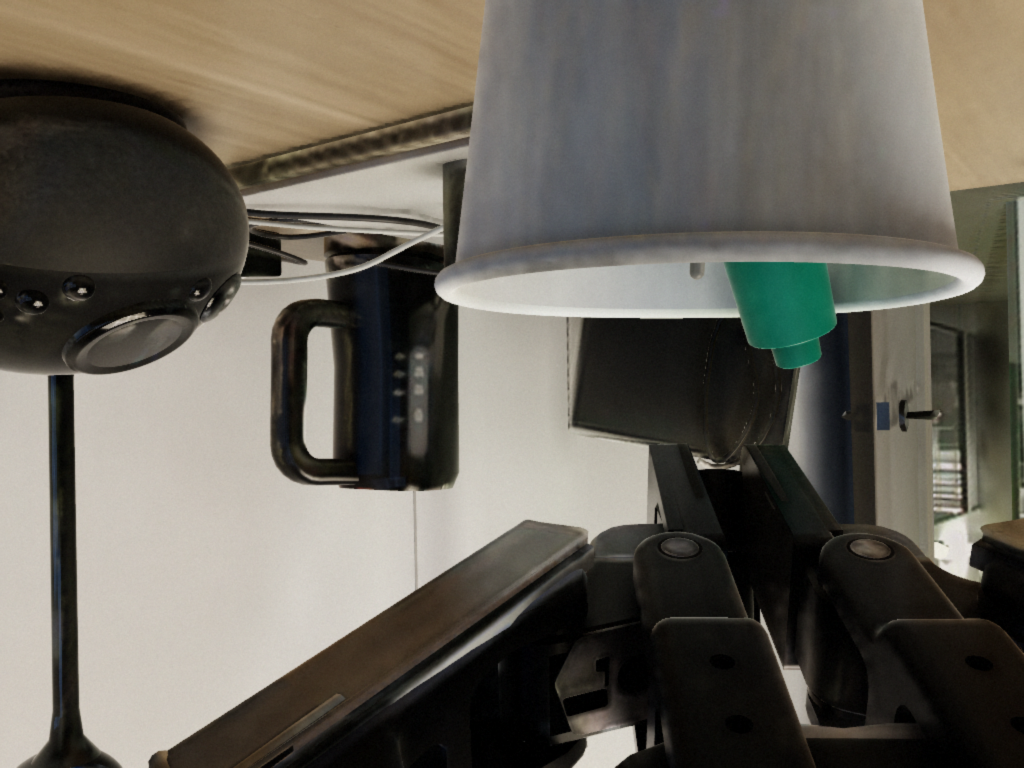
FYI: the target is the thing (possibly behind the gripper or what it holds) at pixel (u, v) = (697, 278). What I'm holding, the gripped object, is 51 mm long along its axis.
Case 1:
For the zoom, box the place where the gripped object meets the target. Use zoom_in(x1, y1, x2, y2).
zoom_in(540, 210, 860, 530)
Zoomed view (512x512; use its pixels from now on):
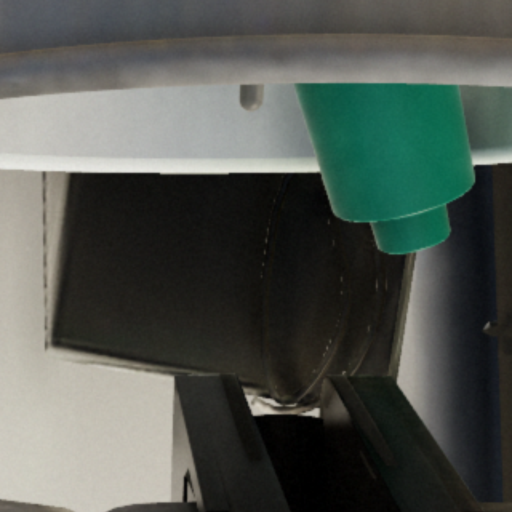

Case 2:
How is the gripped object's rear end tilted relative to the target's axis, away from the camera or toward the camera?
toward

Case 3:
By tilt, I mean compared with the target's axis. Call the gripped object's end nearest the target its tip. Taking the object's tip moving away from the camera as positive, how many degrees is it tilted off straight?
18°

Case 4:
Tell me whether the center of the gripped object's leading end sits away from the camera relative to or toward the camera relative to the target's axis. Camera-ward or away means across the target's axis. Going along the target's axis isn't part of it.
away

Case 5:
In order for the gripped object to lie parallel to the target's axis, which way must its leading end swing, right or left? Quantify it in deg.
right, 2°

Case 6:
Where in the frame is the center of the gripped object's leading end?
(273, 426)

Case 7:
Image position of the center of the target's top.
(251, 110)

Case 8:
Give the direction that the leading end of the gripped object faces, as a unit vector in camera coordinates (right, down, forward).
[0.01, -0.95, 0.31]

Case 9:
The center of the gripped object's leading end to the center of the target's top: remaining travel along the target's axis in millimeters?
35.0 mm

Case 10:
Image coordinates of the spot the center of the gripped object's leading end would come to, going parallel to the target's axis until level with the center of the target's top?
(268, 113)
